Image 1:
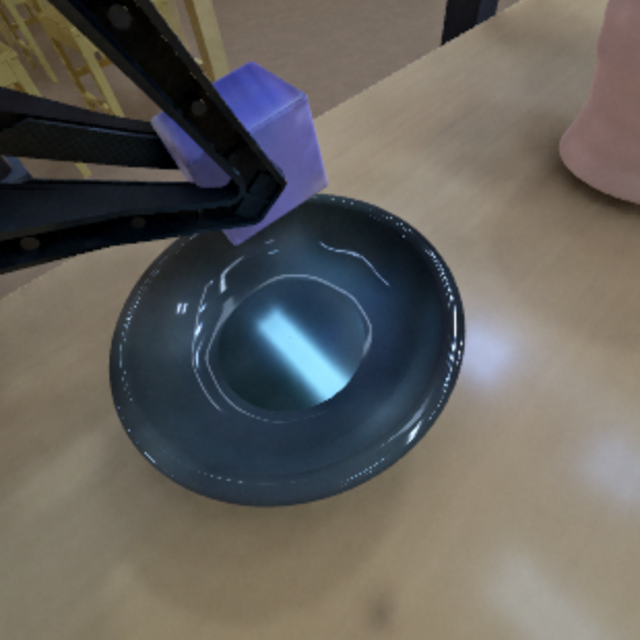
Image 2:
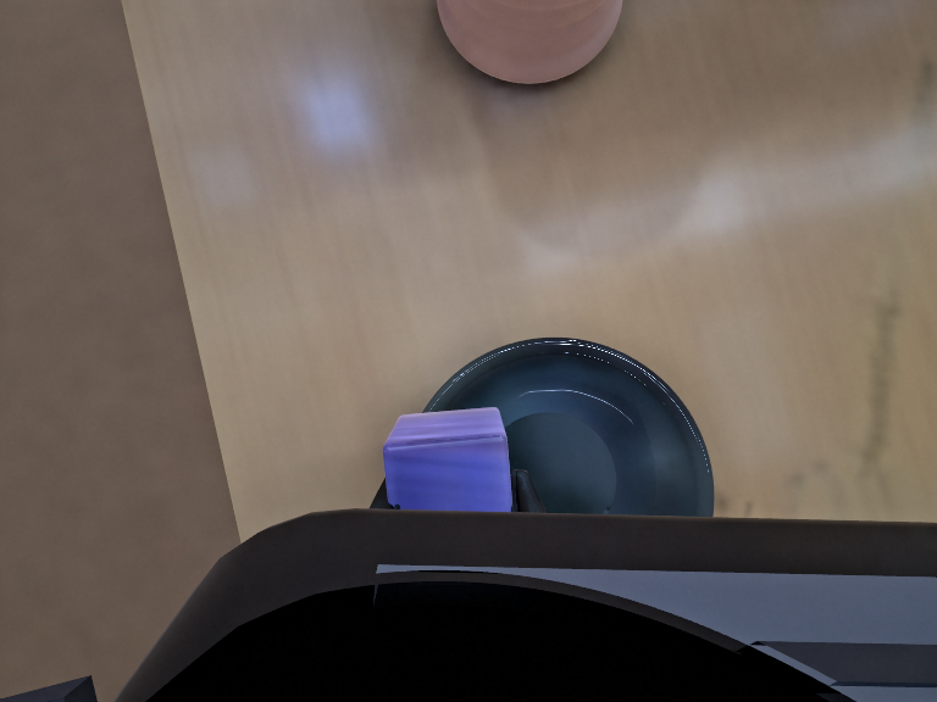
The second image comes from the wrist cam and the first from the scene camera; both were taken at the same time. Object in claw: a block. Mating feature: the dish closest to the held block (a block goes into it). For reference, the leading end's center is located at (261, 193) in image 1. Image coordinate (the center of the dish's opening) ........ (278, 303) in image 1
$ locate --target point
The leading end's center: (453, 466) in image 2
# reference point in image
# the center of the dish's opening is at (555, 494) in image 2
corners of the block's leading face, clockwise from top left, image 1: (198, 199), (282, 146), (331, 186), (236, 249)
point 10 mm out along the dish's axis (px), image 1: (272, 279)
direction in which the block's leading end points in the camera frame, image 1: [0.24, 0.56, 0.80]
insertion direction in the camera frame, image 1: [0.13, 0.64, 0.76]
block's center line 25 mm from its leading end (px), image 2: (451, 504)
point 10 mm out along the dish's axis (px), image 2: (561, 503)
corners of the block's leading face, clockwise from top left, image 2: (398, 413), (498, 405), (507, 517), (409, 525)
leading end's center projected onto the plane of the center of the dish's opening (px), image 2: (455, 457)
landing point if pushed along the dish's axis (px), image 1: (269, 224)
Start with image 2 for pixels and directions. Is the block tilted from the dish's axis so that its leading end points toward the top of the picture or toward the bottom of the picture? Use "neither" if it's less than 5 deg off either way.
up
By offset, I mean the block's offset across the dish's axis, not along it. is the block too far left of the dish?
yes
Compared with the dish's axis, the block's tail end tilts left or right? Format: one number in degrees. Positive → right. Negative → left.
1
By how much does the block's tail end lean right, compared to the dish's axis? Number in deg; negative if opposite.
1
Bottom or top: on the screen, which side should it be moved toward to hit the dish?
bottom
